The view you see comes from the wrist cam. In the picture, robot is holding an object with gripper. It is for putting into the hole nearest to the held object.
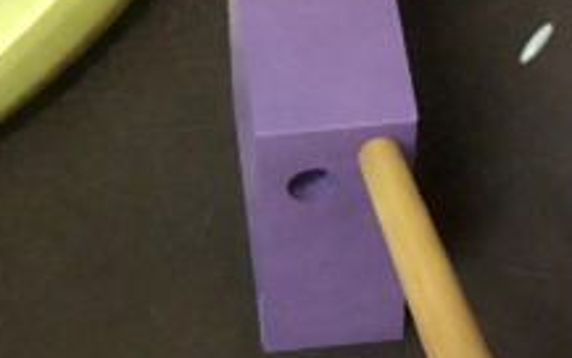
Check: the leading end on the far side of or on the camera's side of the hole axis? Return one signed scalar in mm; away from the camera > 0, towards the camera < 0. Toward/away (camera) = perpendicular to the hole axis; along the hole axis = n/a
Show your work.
Leading end at (377, 151), hole at (313, 185)
Gap along the axis ≈ 1.2 mm
Pushed straight in, it lands at (376, 143)
Its miss has a component of 31.3 px towards the camera
Scale that way ≈ 5.16 px/mm
Offset = 31.3 / 5.16 = 6.1 mm
So: -6.1
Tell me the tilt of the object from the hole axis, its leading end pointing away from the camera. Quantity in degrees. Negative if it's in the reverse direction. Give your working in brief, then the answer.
Leading end at (377, 151)
20 mm back along its center line: (417, 251)
If it were straight, that would be at (400, 286)
The difference has a component of 26.2 px towards the camera
At about 5.13 px/mm, that's 26.2 / 5.13 = 5.1 mm
Its rear end leans asin(5.1 / 20) = 15° that way, so its leading end points away from the camera
So: 15
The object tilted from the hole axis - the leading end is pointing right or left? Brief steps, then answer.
Leading end at (377, 151)
20 mm back along its center line: (417, 251)
If it were straight, that would be at (400, 286)
The difference has a component of 21.0 px right
At about 8.9 px/mm, that's 21.0 / 8.9 = 2.4 mm
Its rear end leans asin(2.4 / 20) = 7° that way, so its leading end points left
So: Left
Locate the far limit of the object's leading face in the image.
(380, 168)
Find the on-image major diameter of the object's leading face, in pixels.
43 px
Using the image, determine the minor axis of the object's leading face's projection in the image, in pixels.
34 px
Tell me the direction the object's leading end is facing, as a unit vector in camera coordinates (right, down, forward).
[-0.14, -0.64, 0.76]
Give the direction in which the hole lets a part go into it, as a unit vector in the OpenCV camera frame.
[-0.07, -0.83, 0.55]
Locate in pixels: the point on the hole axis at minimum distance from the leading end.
(314, 193)
